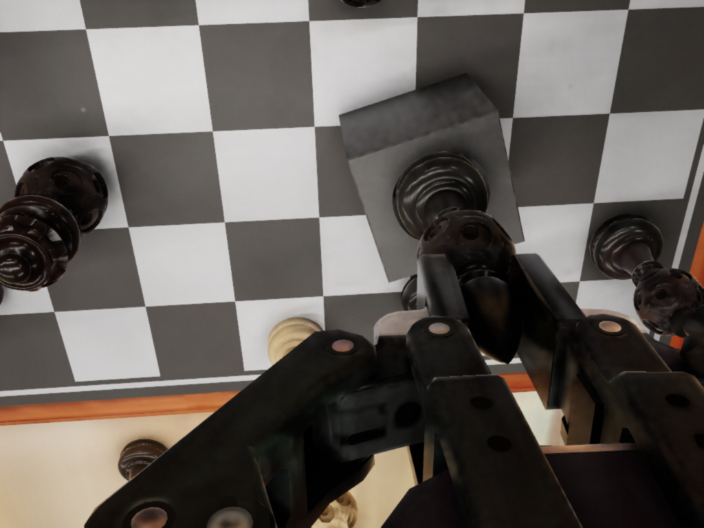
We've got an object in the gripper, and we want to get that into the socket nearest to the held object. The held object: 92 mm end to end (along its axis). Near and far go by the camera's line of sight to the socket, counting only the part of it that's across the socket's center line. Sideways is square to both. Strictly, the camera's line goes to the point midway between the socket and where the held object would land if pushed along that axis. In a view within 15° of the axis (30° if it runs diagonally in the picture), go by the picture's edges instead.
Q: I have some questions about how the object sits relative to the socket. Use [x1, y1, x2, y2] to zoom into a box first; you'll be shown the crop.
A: [250, 30, 670, 450]
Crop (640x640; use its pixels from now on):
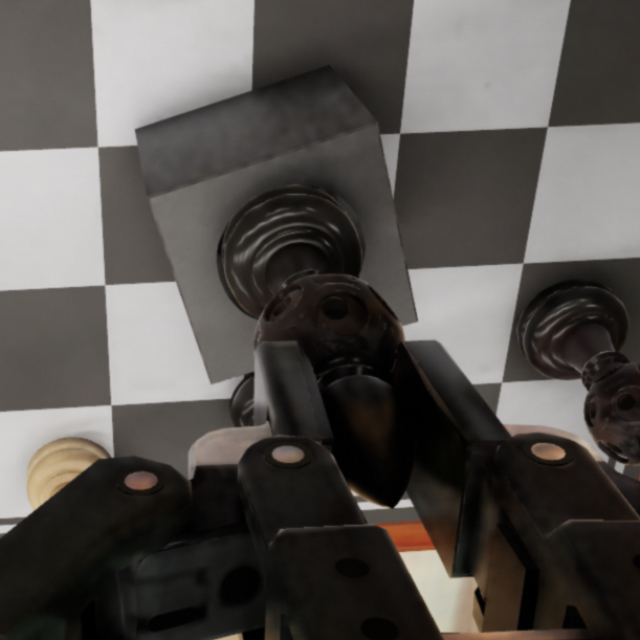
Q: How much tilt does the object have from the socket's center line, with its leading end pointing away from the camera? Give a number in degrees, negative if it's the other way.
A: 1
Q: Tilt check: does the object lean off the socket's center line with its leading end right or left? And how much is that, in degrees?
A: Right, 1°
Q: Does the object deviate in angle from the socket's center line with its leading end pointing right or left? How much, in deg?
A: Right, 1°
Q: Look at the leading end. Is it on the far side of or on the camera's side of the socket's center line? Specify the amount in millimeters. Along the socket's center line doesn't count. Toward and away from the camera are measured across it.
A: Camera's side, 5 mm
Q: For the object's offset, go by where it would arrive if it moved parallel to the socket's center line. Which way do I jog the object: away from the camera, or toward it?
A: away
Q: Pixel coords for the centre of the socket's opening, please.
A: (291, 257)
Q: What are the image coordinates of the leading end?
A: (285, 246)
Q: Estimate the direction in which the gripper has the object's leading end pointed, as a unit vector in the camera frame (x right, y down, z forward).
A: [-0.04, -0.50, 0.87]
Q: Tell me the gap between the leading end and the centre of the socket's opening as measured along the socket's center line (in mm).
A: 5 mm
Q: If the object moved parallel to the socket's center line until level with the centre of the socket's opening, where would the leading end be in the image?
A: (281, 237)
